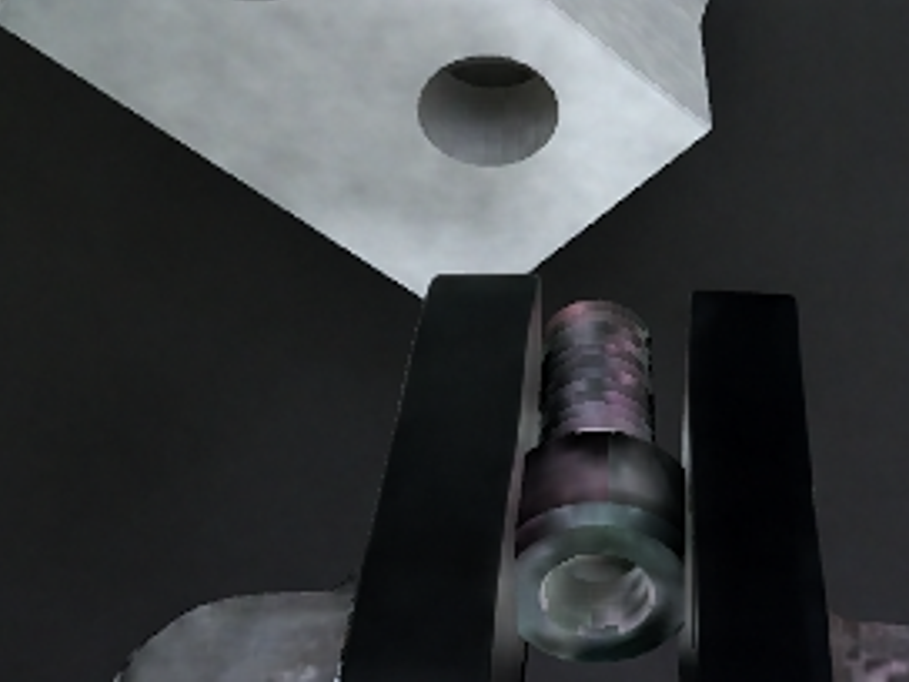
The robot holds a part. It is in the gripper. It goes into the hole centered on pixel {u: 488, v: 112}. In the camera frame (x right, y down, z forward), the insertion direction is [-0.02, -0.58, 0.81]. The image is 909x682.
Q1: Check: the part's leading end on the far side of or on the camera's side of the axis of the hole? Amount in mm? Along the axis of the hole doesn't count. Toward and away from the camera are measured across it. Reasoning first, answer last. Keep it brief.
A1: Leading end at (595, 344), hole at (488, 112)
Gap along the axis ≈ 21.8 mm
Pushed straight in, it lands at (591, 150)
Its miss has a component of 36.7 px away from the camera
Scale that way ≈ 9.52 px/mm
Offset = 36.7 / 9.52 = 3.9 mm
Answer: 3.9 mm to the far side
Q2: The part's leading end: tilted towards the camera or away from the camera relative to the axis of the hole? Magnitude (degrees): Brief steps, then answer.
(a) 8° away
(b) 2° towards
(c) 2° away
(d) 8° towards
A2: Leading end at (595, 344)
20 mm back along its center line: (597, 551)
If it were straight, that would be at (600, 582)
The difference has a component of 28.3 px towards the camera
At about 10.17 px/mm, that's 28.3 / 10.17 = 2.8 mm
Its tail end leans asin(2.8 / 20) = 8° that way, so its leading end points away from the camera
Answer: a
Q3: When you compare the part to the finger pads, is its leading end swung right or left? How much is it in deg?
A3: 2° left
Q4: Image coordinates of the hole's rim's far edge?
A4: (488, 166)
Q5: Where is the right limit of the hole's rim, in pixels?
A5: (559, 113)
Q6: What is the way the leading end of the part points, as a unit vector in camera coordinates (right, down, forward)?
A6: [-0.01, -0.46, 0.89]
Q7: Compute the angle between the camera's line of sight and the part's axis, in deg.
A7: 38
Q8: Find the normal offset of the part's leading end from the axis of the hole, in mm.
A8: 9.3
